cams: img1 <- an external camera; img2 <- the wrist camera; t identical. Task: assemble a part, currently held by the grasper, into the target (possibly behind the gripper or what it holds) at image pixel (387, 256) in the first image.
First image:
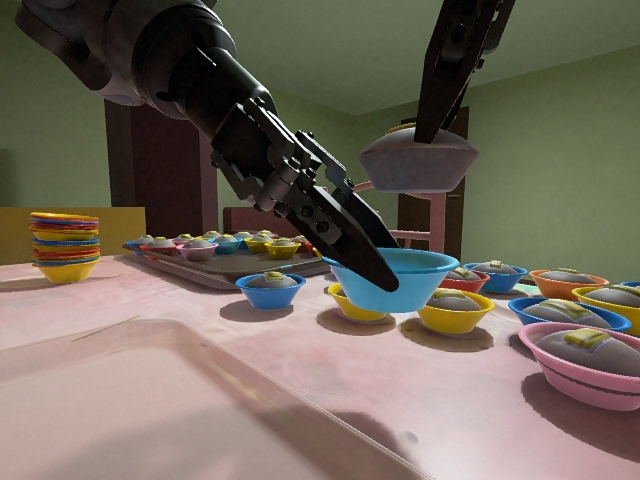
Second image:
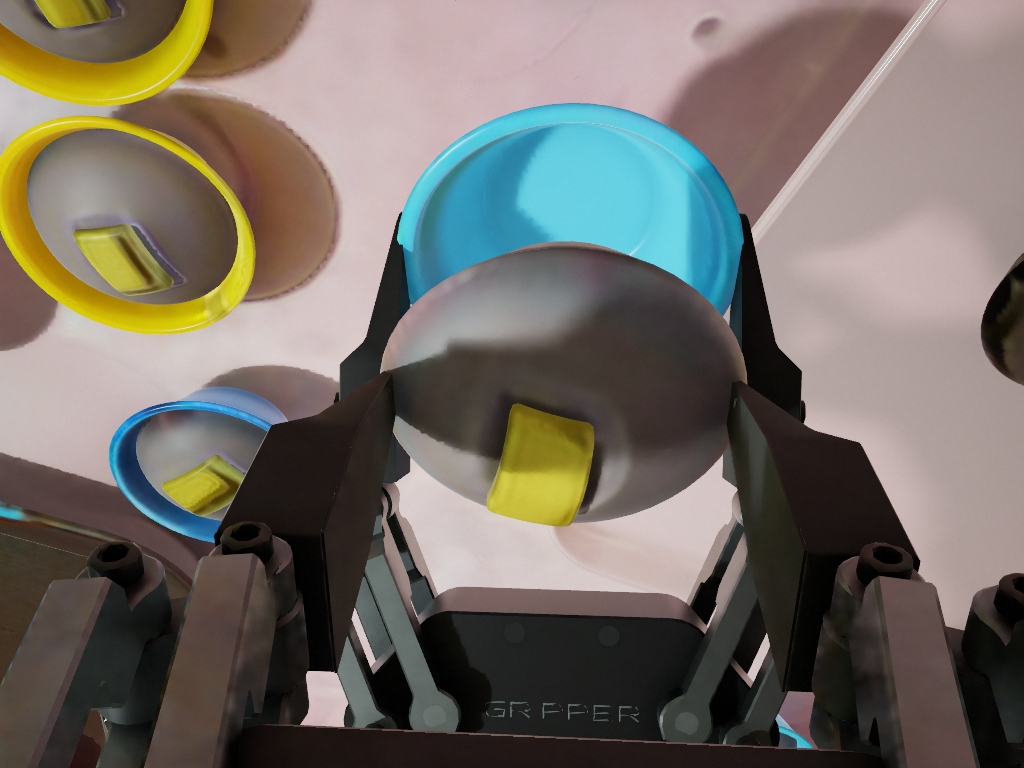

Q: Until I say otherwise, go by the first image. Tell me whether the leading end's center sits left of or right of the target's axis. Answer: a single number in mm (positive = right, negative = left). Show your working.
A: Leading end at (413, 191), target at (387, 256)
Gap along the axis ≈ 37.6 mm
Pushed straight in, it lands at (411, 257)
Its miss has a component of 23.5 px right
Scale that way ≈ 1.79 px/mm
Offset = 23.5 / 1.79 = 13.1 mm
Answer: 13.1

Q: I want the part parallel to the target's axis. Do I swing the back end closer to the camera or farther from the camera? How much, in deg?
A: 0°

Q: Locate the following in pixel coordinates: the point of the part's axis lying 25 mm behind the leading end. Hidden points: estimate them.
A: (415, 145)

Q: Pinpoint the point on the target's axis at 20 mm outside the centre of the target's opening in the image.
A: (388, 222)

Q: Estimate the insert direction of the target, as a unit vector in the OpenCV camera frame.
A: [-0.01, 0.99, 0.11]

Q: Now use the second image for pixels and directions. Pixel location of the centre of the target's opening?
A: (570, 265)

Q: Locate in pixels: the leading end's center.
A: (565, 330)

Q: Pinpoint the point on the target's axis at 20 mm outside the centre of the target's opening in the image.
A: (569, 324)

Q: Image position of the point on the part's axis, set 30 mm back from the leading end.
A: (562, 449)

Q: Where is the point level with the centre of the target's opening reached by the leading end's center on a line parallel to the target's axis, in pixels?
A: (567, 215)
